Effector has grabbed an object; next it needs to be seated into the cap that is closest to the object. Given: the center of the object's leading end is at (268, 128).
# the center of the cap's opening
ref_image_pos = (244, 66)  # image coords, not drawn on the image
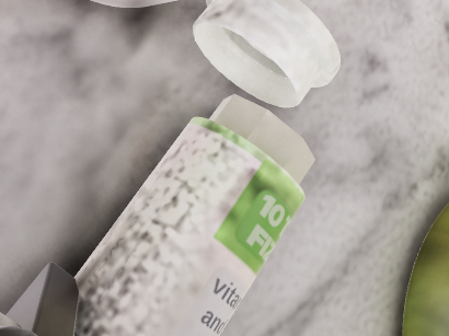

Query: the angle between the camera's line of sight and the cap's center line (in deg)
70

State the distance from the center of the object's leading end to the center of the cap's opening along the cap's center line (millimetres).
7

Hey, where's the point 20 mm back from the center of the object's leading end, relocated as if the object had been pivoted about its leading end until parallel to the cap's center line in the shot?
(213, 205)

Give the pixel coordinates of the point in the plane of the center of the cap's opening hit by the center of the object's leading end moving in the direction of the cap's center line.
(285, 104)

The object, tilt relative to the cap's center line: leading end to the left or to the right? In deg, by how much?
1° left

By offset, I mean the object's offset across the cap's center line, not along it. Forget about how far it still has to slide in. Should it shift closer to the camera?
Yes

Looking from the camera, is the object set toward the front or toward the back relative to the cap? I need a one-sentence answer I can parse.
It is set toward the back.
